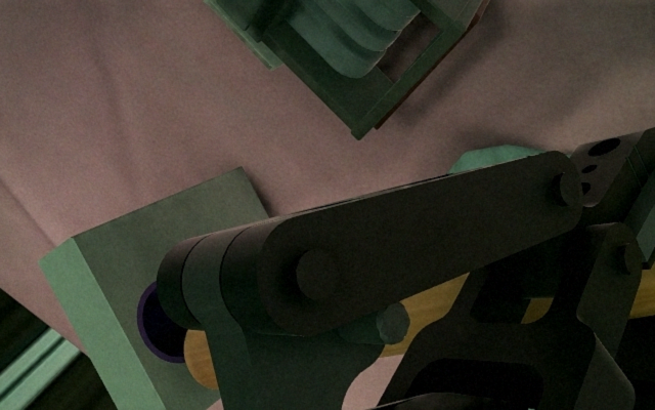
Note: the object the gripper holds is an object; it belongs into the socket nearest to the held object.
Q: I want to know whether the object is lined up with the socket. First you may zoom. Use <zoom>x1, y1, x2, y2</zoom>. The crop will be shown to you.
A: <zoom>60, 170, 300, 410</zoom>
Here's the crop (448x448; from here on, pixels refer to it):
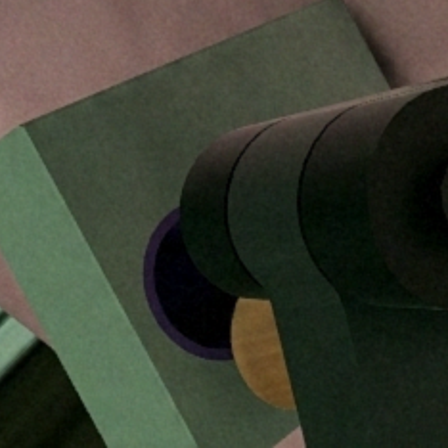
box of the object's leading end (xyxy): [226, 267, 337, 410]
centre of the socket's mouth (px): (218, 278)
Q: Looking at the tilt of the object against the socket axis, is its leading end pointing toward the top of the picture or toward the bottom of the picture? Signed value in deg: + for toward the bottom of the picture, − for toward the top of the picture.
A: -4
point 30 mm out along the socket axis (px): (304, 241)
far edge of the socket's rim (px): (273, 258)
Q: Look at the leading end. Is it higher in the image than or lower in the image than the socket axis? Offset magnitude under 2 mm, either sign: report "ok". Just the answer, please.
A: lower
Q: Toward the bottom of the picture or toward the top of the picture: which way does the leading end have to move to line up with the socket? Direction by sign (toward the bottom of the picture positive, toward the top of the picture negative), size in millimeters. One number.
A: -15
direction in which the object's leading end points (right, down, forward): [-0.75, 0.29, 0.60]
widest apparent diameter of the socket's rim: 141 px
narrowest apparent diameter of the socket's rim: 122 px
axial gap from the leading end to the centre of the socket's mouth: 15 mm
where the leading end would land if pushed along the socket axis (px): (242, 351)
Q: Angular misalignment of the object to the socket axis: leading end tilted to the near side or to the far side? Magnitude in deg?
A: near side, 4 degrees
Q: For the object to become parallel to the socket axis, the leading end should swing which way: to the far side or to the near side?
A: far side
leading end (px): (284, 337)
